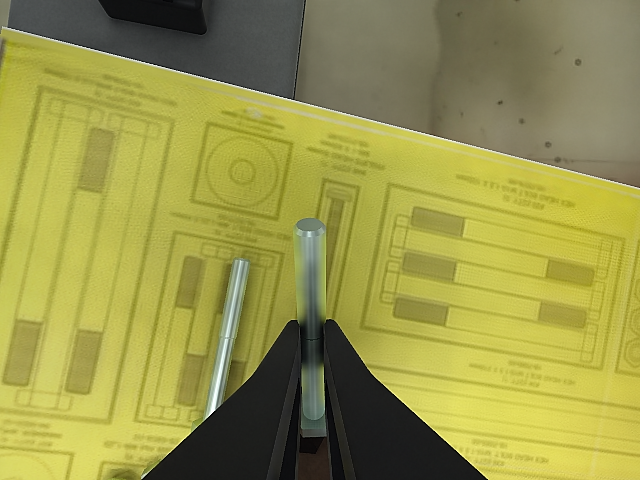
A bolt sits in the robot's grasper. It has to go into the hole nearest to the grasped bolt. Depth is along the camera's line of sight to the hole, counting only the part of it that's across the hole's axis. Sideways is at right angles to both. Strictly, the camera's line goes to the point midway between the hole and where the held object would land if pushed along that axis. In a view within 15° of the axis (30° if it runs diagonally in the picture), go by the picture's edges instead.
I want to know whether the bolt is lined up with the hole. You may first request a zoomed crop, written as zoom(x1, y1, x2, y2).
zoom(230, 260, 450, 480)
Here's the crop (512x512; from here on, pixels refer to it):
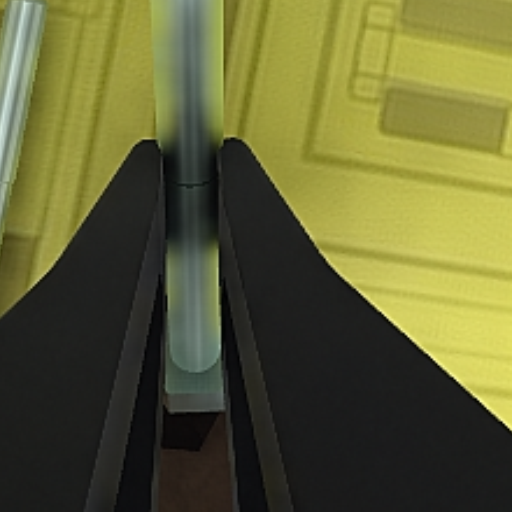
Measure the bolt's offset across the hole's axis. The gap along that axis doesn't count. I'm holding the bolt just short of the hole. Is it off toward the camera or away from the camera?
It's off away from the camera.
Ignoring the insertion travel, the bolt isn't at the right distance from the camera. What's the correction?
Bring it closer to the camera.
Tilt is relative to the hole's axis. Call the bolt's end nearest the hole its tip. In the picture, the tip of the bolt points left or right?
right
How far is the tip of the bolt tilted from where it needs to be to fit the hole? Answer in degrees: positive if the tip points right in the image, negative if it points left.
+14°
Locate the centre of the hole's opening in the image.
(169, 398)
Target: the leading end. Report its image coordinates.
(195, 371)
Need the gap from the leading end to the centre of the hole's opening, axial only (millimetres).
4.2
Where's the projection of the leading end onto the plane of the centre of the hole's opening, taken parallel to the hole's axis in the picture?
(188, 387)
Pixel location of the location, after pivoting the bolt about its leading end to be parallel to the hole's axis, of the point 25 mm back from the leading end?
(244, 260)
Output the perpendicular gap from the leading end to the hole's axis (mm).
3.4
